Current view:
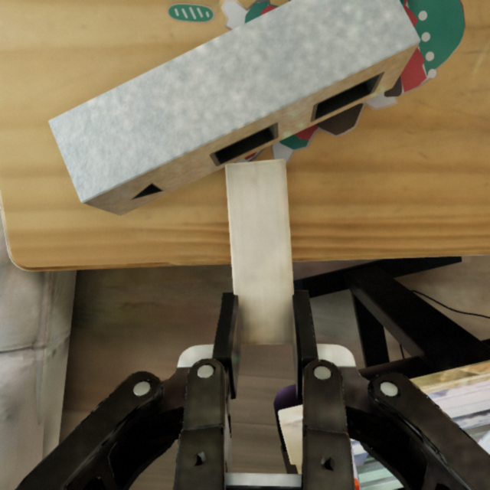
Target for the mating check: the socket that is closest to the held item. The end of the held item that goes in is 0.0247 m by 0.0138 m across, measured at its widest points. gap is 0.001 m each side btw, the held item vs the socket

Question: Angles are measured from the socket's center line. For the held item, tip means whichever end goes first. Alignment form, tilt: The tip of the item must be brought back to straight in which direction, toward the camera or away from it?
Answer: The tip must be brought back 4.2° away from the camera.
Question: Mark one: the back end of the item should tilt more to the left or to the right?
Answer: right
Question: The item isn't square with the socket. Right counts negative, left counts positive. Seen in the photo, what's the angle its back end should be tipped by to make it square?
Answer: -20.9°
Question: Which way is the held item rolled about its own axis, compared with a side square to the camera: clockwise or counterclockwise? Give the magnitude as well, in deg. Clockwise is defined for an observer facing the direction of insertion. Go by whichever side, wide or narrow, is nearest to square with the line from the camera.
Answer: counterclockwise, 4.0°
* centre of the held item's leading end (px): (256, 164)
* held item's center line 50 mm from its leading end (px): (263, 281)
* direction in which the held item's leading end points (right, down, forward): [-0.07, -1.00, -0.01]
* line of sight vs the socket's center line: 70.8°
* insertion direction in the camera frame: [-0.41, -0.91, 0.10]
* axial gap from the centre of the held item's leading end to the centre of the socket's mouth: 9.3 mm
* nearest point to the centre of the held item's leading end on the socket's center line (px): (254, 165)
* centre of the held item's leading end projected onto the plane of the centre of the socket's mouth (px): (247, 144)
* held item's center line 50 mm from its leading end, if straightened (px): (306, 272)
